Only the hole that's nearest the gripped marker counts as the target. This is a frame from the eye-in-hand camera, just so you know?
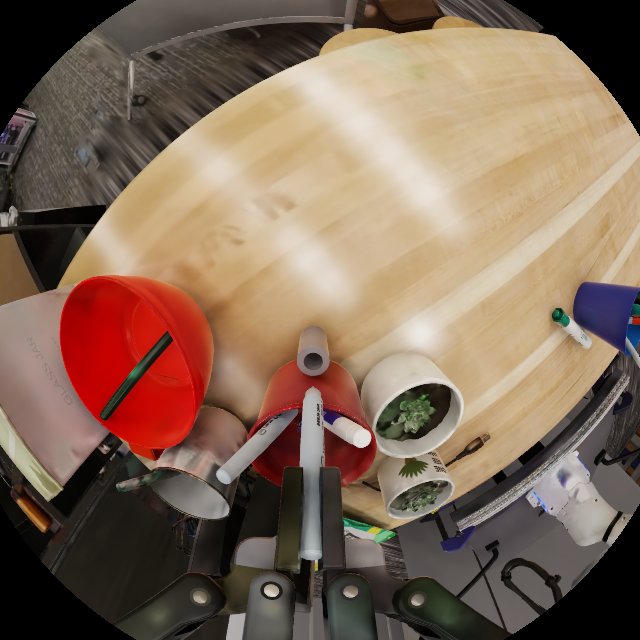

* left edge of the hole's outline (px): (303, 361)
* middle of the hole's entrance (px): (313, 361)
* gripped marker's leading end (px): (313, 386)

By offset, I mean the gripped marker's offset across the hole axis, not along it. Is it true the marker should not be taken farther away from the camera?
Yes

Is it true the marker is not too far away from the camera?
No
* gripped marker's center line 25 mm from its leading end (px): (312, 413)
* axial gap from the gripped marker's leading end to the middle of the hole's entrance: 27 mm
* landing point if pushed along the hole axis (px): (313, 367)

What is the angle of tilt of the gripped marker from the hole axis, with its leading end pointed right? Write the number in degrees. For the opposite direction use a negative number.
0.4

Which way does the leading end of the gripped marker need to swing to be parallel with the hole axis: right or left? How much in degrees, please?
left, 0.4 degrees

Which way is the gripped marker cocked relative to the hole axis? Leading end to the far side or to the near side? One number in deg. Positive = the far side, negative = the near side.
-2.3

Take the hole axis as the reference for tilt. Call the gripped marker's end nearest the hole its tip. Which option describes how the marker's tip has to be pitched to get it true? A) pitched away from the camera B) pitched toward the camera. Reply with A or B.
A
